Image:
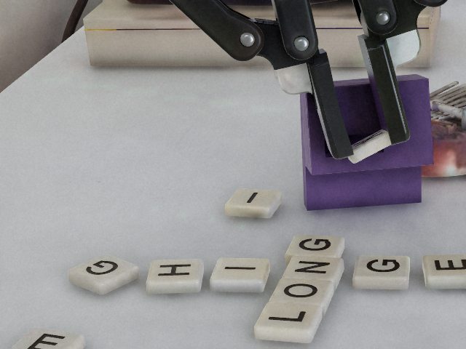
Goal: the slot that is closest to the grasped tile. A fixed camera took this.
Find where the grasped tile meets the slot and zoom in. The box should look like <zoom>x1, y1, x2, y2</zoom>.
<zoom>280, 40, 450, 210</zoom>
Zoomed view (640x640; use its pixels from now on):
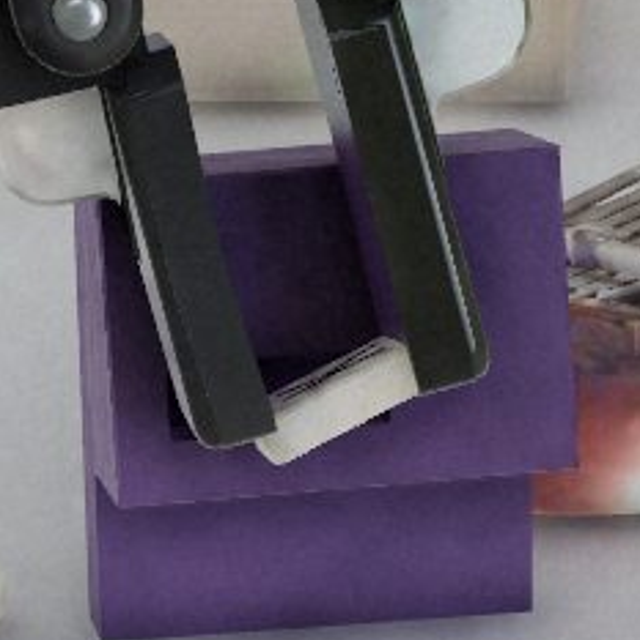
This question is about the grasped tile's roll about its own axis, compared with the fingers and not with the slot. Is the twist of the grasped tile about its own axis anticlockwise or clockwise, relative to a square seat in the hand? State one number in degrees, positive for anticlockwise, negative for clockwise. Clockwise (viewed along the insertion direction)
12
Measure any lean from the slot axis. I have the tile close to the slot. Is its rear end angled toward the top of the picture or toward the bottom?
Top
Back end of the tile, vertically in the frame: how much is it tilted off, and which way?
3°, up
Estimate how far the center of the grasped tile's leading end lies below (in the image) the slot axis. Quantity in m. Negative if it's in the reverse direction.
-0.0011
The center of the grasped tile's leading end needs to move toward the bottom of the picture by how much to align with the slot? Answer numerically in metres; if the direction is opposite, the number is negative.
0.0011
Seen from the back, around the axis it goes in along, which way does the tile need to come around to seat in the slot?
Clockwise
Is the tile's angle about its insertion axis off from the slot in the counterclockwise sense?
Yes.
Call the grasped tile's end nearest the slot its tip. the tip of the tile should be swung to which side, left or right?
left
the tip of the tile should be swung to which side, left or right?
left
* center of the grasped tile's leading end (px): x=334, y=386
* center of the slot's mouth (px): x=278, y=395
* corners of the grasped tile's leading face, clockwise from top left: x=237, y=410, x=409, y=320, x=431, y=362, x=259, y=452
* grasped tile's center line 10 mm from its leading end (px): x=344, y=393
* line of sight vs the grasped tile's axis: 7°
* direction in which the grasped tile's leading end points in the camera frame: [0.00, -0.09, 1.00]
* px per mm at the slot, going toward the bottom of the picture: 9.9
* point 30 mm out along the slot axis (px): x=318, y=432
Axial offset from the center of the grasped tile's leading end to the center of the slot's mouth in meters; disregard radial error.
Hard to tell from nearly end-on: probably 0.0000 to 0.0170 m. A look from the side would help.
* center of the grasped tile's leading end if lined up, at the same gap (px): x=281, y=398
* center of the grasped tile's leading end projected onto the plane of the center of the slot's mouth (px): x=331, y=383
